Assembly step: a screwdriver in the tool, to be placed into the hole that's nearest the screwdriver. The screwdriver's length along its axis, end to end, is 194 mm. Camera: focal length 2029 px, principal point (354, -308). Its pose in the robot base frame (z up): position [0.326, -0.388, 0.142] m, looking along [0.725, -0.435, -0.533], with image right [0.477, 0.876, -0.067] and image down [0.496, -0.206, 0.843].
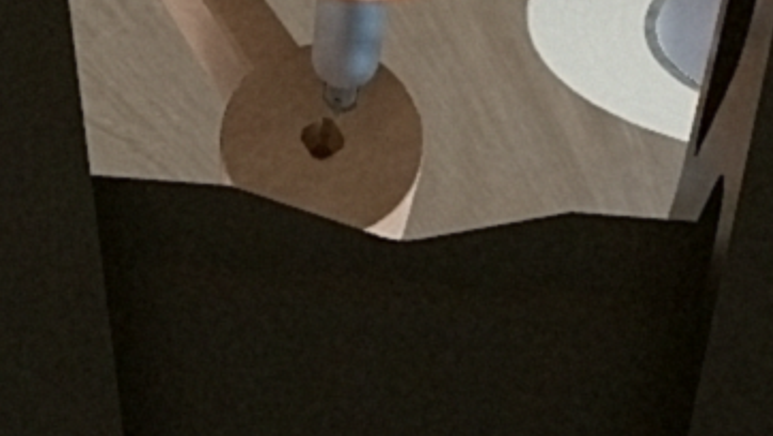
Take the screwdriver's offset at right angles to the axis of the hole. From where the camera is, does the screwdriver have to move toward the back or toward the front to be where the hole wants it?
front
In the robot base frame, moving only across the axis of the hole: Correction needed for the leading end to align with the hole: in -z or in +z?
+z
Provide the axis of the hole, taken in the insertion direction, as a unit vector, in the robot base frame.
[0.85, -0.53, 0.00]
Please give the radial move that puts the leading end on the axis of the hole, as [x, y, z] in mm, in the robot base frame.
[-0.9, -1.4, 1.6]
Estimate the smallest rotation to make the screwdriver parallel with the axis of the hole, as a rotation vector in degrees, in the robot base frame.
[-1, -1, -1]
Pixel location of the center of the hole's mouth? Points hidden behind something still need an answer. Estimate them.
(322, 138)
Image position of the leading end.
(338, 110)
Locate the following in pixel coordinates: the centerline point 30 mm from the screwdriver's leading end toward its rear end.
(349, 25)
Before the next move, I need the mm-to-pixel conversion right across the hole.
7.4
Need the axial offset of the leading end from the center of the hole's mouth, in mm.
7 mm
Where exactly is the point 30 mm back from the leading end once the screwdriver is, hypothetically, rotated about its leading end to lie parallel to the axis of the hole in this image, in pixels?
(353, 21)
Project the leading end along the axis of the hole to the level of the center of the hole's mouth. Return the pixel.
(335, 128)
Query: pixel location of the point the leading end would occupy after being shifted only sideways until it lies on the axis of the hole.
(325, 120)
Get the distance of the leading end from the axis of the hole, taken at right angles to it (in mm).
2 mm
